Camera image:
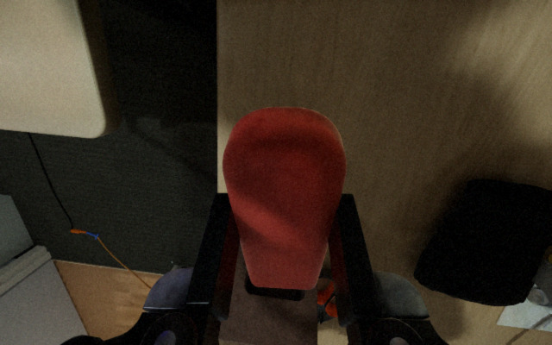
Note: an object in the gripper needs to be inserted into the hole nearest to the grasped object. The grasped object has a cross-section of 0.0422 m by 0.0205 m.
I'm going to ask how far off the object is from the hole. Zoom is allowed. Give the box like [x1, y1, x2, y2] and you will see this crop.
[140, 5, 480, 345]
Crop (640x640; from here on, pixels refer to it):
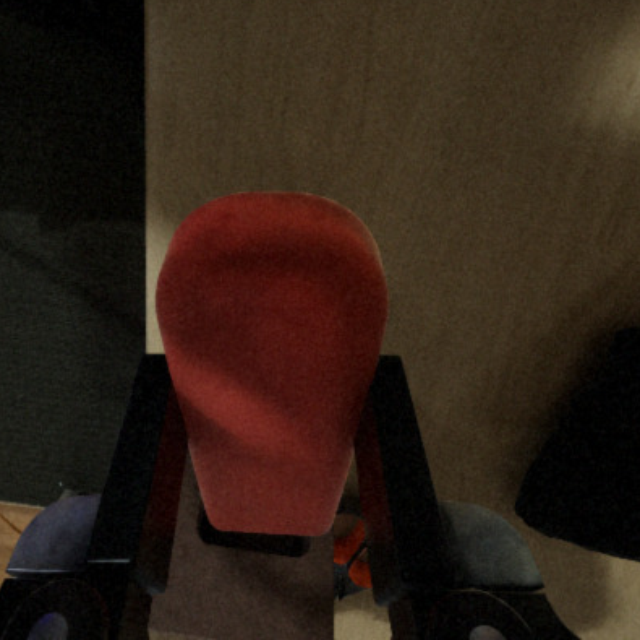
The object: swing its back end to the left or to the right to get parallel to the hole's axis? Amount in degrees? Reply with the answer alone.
Right, 5.1°
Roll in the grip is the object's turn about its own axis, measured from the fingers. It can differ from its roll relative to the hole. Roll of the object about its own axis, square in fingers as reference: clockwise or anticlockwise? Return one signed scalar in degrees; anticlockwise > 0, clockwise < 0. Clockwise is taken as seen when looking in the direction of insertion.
-1.1
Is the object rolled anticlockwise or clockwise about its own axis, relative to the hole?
Anticlockwise
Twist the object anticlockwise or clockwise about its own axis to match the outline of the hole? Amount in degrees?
Clockwise, 3.7°
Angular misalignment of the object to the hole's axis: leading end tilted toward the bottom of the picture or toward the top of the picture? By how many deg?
Down, 5.7°
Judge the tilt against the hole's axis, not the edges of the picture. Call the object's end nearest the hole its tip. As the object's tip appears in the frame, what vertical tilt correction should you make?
Tip tilted up
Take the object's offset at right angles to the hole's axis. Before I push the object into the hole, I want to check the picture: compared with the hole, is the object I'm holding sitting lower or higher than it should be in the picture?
lower
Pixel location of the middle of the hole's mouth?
[255, 515]
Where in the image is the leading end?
[270, 501]
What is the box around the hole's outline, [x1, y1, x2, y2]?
[192, 475, 313, 560]
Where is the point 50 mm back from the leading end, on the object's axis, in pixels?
[270, 432]
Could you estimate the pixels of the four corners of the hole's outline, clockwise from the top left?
[205, 475], [313, 491], [311, 560], [192, 542]
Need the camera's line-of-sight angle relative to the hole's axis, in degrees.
11.6°
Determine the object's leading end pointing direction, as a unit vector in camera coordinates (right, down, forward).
[0.02, 0.69, 0.72]
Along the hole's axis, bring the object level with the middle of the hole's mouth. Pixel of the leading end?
[262, 522]
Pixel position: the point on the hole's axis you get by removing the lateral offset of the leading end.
[262, 493]
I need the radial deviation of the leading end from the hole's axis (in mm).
3.7 mm
